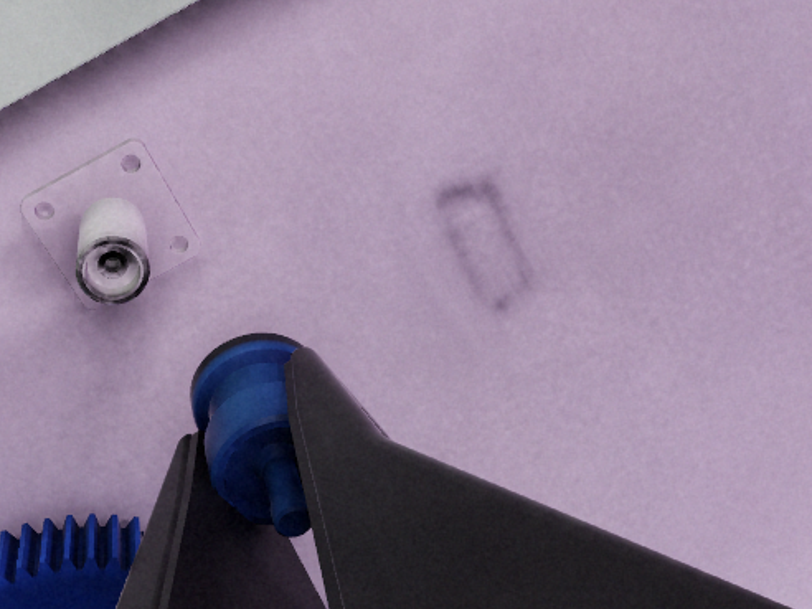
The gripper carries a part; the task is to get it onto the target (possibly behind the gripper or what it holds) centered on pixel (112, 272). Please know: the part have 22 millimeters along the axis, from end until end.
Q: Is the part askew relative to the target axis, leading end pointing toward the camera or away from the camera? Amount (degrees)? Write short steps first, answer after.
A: If it were straight, the part would be seen about 30° from end-on
It's seen about 35° from end-on
Its back end leans 35 - 30 = 5° away from the camera, so its leading end points toward the camera
Answer: toward, 5°
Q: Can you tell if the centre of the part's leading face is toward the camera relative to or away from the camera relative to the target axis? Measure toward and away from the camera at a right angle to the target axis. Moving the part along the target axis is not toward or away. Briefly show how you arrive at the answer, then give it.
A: Leading end at [255, 387], target at [112, 272]
Gap along the axis ≈ 12.4 mm
Pushed straight on, it lands at [241, 338]
Its miss has a component of 85.4 px away from the camera
Scale that way ≈ 7.84 px/mm
Offset = 85.4 / 7.84 = 10.9 mm
Answer: away
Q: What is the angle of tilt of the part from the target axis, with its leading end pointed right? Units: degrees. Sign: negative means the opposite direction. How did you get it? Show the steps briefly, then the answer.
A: Leading end at [255, 387]
20 mm back along its center line: [290, 509]
If it were straight, that would be at [285, 494]
The difference has a component of 3.3 px right
At about 11.08 px/mm, that's 3.3 / 11.08 = 0.3 mm
Its back end leans asin(0.3 / 20) = 1° that way, so its leading end points left
Answer: -1
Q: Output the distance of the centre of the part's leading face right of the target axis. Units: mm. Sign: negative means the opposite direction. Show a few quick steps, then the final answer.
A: Leading end at [255, 387], target at [112, 272]
Gap along the axis ≈ 12.4 mm
Pushed straight on, it lands at [241, 338]
Its miss has a component of 117.1 px right
Scale that way ≈ 8.61 px/mm
Offset = 117.1 / 8.61 = 13.6 mm
Answer: 13.6
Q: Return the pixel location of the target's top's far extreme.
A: [119, 306]
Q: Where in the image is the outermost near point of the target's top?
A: [106, 236]
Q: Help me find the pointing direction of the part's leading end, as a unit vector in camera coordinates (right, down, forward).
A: [-0.16, -0.47, 0.87]
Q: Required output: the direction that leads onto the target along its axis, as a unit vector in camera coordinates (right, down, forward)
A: [-0.14, -0.39, 0.91]
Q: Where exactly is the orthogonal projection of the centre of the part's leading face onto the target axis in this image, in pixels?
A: [113, 316]
